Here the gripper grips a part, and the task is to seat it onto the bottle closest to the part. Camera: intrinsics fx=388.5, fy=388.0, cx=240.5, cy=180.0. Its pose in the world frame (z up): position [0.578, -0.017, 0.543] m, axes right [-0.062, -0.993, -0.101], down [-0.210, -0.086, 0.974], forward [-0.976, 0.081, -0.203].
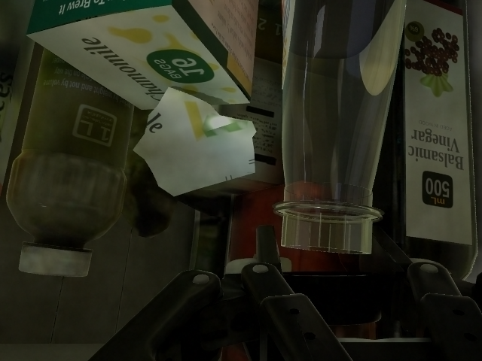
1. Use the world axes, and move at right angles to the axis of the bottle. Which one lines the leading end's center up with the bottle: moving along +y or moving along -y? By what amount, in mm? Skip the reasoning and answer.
+y, 0.2 mm
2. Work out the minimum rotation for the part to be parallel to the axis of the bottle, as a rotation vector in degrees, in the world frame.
[-6, 1, 0]
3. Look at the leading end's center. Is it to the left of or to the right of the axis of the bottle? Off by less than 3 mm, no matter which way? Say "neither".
neither
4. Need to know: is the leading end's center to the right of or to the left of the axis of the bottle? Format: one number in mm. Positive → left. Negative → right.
-0.5
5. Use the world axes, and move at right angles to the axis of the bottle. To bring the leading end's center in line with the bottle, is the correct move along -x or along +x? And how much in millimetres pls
Unclear from this view: probably between 6.0 mm -x and 5.0 mm +x. I'd look again from closer, or from another side.
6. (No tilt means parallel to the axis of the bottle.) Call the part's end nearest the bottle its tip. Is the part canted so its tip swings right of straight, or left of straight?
Left
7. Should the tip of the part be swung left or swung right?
It should be swung right.
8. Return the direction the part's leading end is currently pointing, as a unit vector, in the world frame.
[0.02, 0.10, -0.99]
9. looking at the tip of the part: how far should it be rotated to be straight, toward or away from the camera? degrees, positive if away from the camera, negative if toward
+2°
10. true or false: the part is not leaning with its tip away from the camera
true
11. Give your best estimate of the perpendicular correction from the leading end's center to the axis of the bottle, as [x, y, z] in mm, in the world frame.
[-1.9, 0.2, 0.0]
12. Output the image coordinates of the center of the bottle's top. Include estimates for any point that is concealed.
[324, 249]
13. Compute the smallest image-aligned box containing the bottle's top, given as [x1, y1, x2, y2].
[280, 244, 370, 254]
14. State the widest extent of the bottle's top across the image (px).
90 px
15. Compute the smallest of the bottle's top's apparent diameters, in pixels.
4 px
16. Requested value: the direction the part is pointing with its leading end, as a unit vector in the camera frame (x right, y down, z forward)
[0.00, -0.98, 0.19]
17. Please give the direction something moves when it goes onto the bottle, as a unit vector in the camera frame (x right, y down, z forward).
[0.10, -0.97, 0.20]
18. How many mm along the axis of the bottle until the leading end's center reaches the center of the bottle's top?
8.9 mm
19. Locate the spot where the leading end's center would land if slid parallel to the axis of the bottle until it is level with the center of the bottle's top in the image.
[325, 249]
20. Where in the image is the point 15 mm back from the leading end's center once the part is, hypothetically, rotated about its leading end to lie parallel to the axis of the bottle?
[321, 313]
